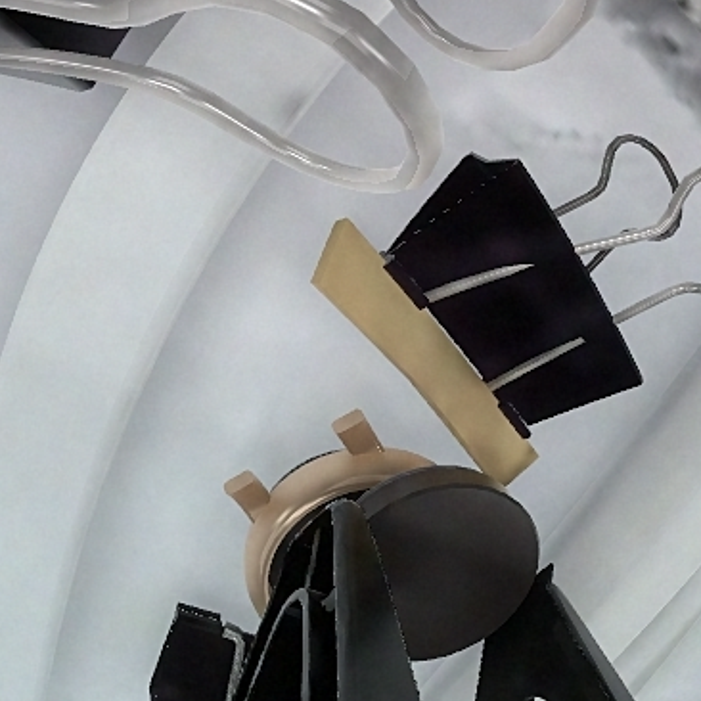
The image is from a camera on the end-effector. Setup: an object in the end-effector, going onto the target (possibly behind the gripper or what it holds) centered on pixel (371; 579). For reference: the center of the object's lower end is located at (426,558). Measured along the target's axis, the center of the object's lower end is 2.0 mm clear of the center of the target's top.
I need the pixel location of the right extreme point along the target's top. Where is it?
(479,531)

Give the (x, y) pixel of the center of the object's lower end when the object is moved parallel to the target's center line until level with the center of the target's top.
(423,551)

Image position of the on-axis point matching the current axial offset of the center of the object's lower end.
(374,586)

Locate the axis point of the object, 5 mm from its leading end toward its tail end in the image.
(436,576)

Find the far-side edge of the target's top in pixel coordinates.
(407,650)

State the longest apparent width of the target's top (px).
234 px

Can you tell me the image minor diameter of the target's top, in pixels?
182 px
